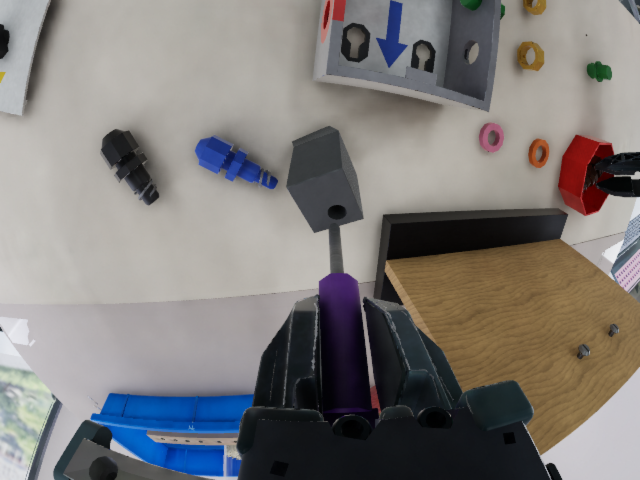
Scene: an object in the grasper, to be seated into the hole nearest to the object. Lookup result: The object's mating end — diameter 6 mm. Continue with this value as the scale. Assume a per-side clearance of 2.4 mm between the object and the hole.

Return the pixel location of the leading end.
(333, 225)

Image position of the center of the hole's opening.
(337, 212)

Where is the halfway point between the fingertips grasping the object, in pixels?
(339, 301)

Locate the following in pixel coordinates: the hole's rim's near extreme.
(336, 204)

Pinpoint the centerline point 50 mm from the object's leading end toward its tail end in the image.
(338, 301)

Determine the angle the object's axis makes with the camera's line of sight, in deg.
37°

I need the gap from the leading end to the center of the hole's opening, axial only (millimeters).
10.2 mm

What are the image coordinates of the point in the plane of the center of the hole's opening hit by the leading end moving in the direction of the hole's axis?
(333, 212)

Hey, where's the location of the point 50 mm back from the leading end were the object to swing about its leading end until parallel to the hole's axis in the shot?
(336, 308)

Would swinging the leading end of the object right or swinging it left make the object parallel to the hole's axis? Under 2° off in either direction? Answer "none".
none

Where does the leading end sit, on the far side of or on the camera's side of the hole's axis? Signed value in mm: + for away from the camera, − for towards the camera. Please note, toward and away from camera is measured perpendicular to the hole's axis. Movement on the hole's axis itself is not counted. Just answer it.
0.0

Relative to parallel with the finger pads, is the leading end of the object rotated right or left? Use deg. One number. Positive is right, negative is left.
0

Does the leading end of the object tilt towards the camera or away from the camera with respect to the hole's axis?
away
